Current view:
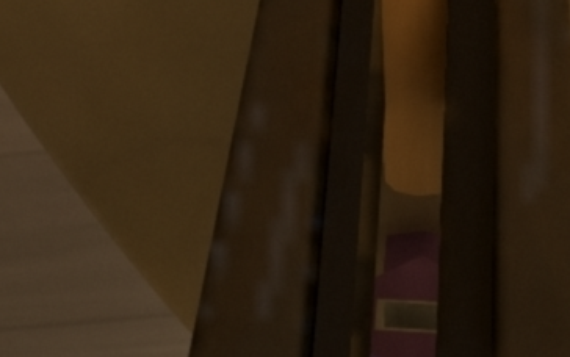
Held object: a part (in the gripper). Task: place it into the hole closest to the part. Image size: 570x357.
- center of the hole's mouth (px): (418, 316)
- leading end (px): (418, 189)
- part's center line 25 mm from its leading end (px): (418, 49)
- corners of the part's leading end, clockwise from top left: (392, 180), (444, 183), (443, 197), (391, 194)
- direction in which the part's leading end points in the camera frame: [-0.01, 0.56, 0.83]
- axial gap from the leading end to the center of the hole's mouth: 20.0 mm
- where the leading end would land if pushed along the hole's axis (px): (413, 287)

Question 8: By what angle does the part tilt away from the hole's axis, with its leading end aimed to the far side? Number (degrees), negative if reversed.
5

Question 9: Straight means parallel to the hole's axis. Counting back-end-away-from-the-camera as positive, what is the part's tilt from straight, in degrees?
-5 degrees

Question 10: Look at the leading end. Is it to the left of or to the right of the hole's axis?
left

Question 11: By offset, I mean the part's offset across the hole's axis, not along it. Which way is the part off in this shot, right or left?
It's off to the left.

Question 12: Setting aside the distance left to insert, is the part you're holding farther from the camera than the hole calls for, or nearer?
Farther

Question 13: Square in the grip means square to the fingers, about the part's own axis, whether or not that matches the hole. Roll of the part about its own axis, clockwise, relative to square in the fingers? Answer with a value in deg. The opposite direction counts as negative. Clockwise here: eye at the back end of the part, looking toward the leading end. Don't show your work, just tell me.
1

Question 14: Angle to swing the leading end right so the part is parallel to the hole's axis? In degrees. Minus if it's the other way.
-1

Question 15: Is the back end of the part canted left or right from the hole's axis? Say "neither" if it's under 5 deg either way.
neither
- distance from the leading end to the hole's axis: 3.0 mm
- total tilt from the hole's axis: 5 deg
